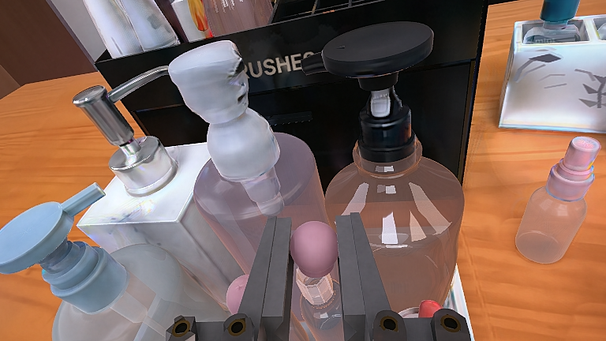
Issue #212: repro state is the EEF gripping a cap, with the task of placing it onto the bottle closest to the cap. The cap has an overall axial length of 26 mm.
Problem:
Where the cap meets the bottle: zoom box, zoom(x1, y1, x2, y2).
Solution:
zoom(270, 200, 370, 300)
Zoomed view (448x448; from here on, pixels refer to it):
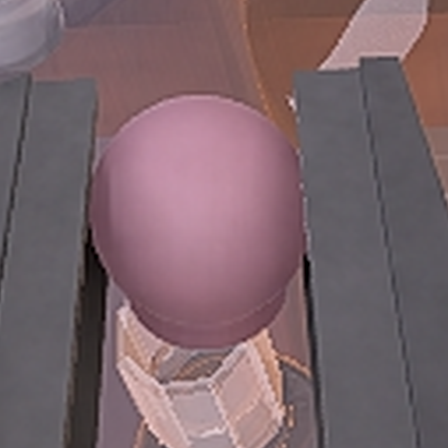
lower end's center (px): [206, 281]
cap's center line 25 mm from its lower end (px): [195, 134]
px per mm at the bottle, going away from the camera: 7.2
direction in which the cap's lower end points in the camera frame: [0.07, 0.81, 0.58]
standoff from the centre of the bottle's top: 8.6 mm
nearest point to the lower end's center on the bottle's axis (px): [167, 287]
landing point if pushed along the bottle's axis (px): [221, 318]

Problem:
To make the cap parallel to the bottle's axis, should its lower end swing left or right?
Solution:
right

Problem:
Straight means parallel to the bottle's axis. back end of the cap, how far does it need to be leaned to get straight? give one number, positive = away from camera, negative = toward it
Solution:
-3°

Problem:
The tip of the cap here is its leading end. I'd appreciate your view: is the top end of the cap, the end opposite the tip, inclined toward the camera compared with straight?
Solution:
No
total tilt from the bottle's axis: 12°
